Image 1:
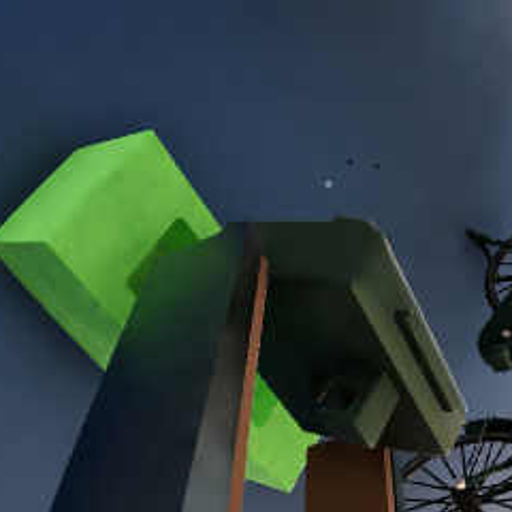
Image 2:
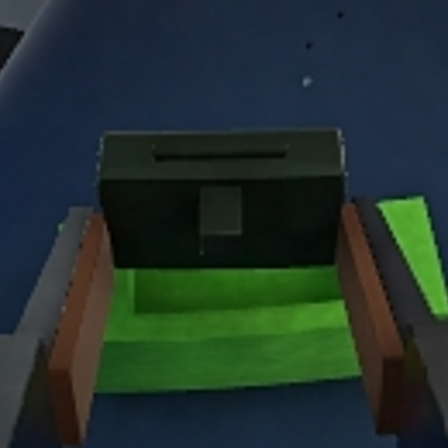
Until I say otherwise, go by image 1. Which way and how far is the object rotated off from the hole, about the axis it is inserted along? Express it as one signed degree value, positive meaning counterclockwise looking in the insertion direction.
-3°
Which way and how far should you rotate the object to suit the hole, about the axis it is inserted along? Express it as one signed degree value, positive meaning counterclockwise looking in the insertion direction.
+3°
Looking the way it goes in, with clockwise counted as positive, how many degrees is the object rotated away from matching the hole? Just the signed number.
+3
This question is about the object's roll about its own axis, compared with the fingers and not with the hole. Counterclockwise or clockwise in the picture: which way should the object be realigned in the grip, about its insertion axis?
counterclockwise
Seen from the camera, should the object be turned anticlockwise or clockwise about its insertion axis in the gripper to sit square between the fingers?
Anticlockwise
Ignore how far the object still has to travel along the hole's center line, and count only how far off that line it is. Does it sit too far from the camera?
No.
